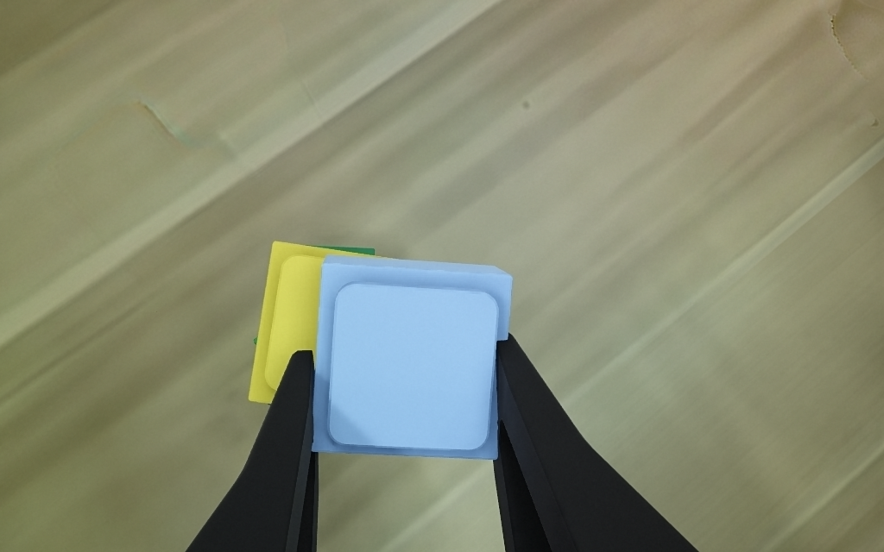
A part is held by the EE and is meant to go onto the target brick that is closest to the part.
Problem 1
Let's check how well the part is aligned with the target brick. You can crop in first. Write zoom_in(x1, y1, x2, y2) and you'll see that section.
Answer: zoom_in(260, 92, 720, 552)
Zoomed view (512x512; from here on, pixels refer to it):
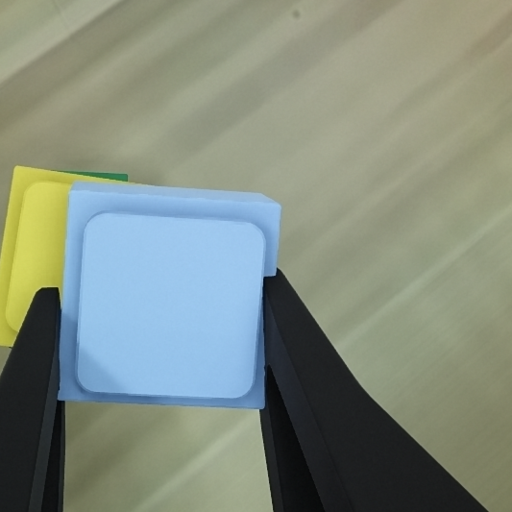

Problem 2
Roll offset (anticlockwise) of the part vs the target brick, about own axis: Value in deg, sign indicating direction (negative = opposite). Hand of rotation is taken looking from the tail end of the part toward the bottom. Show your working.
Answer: Across its bottom, its midline runs from [67, 274] to [254, 285]
Matched to the target brick, that would run from [68, 267] to [254, 292]
So it's rolled about 4° anticlockwise
=> +4

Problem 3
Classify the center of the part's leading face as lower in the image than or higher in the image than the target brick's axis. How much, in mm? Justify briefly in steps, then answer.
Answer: Bottom at [162, 280], target brick at [91, 263]
Gap along the axis ≈ 5.4 mm
Pushed straight on, it lands at [158, 281]
Its miss has a component of 17.6 px toward the bottom of the picture
Scale that way ≈ 5.77 px/mm
Offset = 17.6 / 5.77 = 3.1 mm
=> lower, 3.1 mm

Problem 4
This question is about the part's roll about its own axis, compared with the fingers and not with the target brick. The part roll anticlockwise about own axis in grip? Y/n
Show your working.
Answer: Across its bottom, its midline runs from [67, 274] to [254, 285]
Square in the fingers, that would run from [67, 284] to [255, 276]
So it's rolled about 6° clockwise
=> no

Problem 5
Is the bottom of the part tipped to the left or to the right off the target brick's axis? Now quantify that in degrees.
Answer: right, 2°

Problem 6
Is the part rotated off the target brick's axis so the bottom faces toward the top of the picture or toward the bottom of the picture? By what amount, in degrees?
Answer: up, 13°

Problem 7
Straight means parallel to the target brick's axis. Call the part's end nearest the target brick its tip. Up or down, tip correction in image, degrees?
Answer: Down 13°
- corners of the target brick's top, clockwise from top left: [25, 176], [177, 198], [157, 350], [1, 331]
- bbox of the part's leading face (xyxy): [61, 180, 262, 376]
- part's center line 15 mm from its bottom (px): [167, 296]
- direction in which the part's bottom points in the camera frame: [-0.10, -0.10, 0.99]
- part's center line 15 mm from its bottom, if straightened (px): [171, 275]
